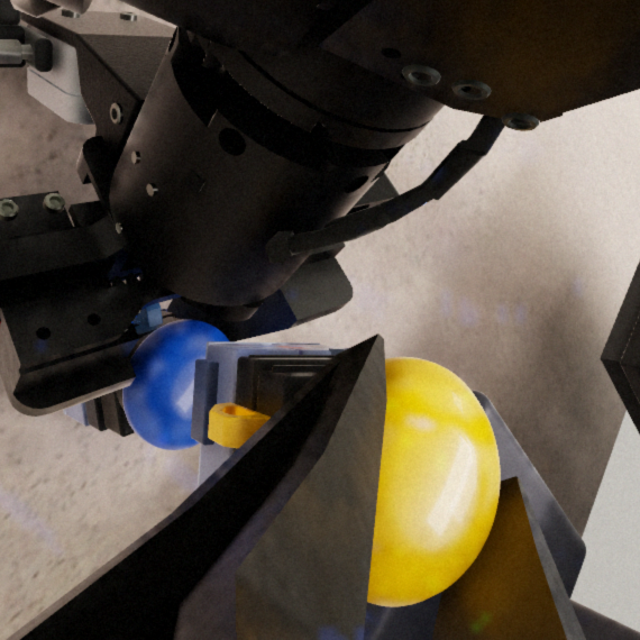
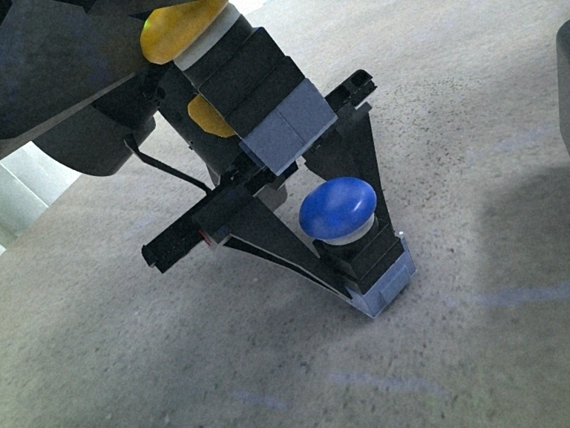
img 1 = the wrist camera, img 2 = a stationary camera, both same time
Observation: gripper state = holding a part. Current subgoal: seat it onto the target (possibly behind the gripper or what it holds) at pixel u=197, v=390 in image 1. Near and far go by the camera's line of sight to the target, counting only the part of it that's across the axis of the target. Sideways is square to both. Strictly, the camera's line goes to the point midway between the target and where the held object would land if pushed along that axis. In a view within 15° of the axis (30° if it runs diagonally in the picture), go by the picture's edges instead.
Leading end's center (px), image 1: (256, 417)
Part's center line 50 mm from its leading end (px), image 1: (364, 459)
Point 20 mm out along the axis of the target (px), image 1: (233, 404)
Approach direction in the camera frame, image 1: [-0.65, 0.02, 0.76]
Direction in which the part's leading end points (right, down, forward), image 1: [-0.49, 0.13, 0.86]
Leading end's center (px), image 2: (290, 139)
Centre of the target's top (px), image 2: (329, 195)
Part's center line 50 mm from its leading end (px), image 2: (208, 46)
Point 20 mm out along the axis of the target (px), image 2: (313, 163)
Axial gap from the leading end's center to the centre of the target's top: 36.4 mm
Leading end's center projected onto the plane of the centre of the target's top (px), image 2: (321, 199)
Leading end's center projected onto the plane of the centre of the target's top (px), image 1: (186, 389)
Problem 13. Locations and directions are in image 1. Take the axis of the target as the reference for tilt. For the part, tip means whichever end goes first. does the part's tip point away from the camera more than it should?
yes
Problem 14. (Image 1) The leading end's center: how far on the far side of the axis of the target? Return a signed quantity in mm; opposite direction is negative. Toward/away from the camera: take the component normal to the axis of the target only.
-4.0
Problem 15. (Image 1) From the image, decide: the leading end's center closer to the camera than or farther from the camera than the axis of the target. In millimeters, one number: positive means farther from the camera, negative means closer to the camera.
-4.0
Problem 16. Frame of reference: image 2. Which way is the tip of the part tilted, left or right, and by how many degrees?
Right, 12 degrees
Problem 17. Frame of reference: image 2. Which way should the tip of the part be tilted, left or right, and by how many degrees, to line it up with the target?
Left, 12 degrees
